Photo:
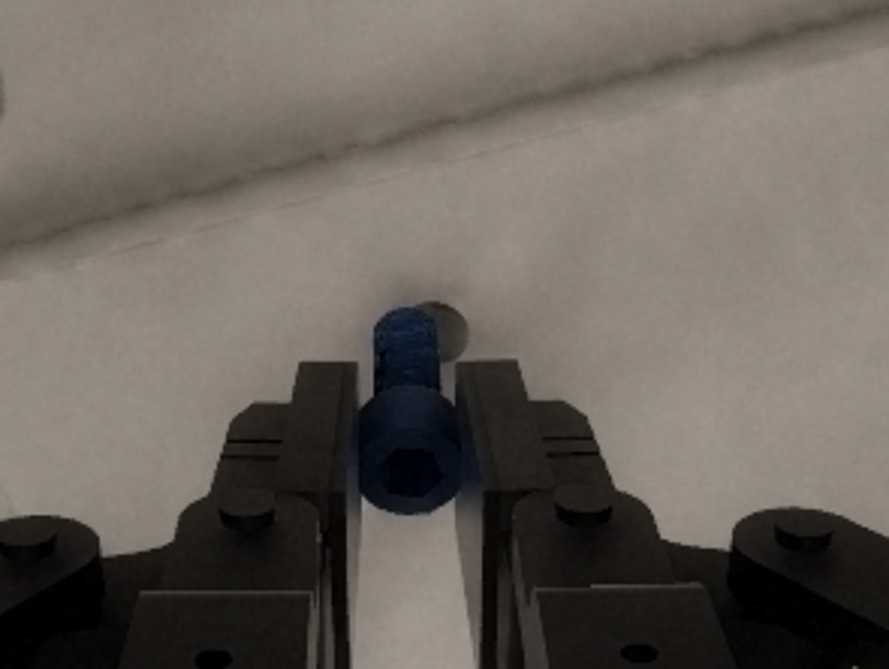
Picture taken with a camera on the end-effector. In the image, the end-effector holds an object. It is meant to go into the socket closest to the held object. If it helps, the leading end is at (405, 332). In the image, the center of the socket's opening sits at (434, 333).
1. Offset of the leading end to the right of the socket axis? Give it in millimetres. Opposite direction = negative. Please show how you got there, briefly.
Leading end at (405, 332), socket at (434, 333)
Gap along the axis ≈ 4.2 mm
Pushed straight in, it lands at (410, 316)
Its miss has a component of 28.1 px to the left
Scale that way ≈ 7.67 px/mm
Offset = 28.1 / 7.67 = 3.7 mm
=> -3.7
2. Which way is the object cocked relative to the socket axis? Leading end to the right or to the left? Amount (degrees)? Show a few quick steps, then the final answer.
Leading end at (405, 332)
20 mm back along its center line: (407, 426)
If it were straight, that would be at (375, 417)
The difference has a component of 33.3 px to the right
At about 8.65 px/mm, that's 33.3 / 8.65 = 3.8 mm
Its back end leans asin(3.8 / 20) = 11° that way, so its leading end points to the left
=> left, 11 degrees
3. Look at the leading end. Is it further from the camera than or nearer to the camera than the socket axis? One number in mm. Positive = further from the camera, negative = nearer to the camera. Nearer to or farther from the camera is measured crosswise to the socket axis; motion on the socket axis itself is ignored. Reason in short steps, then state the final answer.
Leading end at (405, 332), socket at (434, 333)
Gap along the axis ≈ 4.2 mm
Pushed straight in, it lands at (410, 316)
Its miss has a component of 8.8 px nearer to the camera
Scale that way ≈ 6.58 px/mm
Offset = 8.8 / 6.58 = 1.3 mm
=> -1.3
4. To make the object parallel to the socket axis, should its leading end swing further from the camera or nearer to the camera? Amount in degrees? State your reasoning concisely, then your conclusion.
Leading end at (405, 332)
20 mm back along its center line: (407, 426)
If it were straight, that would be at (375, 417)
The difference has a component of 1.1 px further from the camera
At about 7.07 px/mm, that's 1.1 / 7.07 = 0.2 mm
Its back end leans asin(0.2 / 20) = 1° that way, so its leading end points nearer to the camera
=> further, 1 degree
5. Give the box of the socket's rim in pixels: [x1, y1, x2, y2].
[400, 303, 468, 362]
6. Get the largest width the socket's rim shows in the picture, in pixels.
69 px
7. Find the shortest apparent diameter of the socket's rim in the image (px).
59 px
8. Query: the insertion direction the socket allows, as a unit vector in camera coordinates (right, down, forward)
[0.16, -0.44, 0.88]
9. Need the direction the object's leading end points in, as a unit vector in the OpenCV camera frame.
[-0.02, -0.50, 0.87]
